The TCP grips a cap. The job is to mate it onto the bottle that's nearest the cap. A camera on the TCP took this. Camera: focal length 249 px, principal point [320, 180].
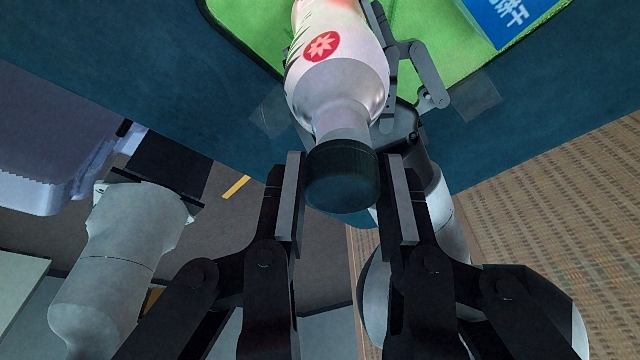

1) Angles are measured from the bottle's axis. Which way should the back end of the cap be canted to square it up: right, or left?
It should be canted right.
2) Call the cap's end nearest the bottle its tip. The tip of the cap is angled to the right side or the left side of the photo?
It is angled to the right side.
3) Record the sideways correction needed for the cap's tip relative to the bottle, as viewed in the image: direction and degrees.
Left, 4°
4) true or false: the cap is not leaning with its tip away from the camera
true
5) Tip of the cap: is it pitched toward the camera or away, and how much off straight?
Toward, 3°
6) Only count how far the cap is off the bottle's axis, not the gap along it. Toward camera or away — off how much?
4 mm toward the camera.
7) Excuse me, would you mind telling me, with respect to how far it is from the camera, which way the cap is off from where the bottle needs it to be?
Too near the camera
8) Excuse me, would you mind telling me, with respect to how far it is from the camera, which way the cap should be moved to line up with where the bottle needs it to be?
Farther from the camera
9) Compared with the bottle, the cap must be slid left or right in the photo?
Right
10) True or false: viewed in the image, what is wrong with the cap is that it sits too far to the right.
False
